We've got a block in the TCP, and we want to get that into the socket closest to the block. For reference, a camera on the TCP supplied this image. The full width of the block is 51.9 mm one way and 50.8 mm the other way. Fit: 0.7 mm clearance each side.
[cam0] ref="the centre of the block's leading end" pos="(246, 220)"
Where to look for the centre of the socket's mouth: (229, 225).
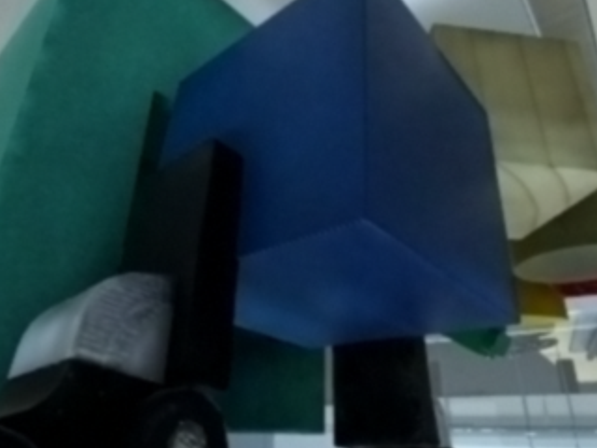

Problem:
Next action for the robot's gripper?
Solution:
Roll the block 4° counterclockwise, as seen from its tail end. Then push it straight in.
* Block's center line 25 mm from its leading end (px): (327, 190)
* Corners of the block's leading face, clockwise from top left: (178, 81), (318, 178), (309, 349), (125, 291)
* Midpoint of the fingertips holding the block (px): (299, 222)
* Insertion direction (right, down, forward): [-0.75, 0.28, 0.59]
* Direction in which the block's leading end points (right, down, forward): [-0.76, 0.27, 0.60]
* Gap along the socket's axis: 6.3 mm
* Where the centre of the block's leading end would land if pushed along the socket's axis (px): (229, 226)
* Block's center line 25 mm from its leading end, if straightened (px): (327, 190)
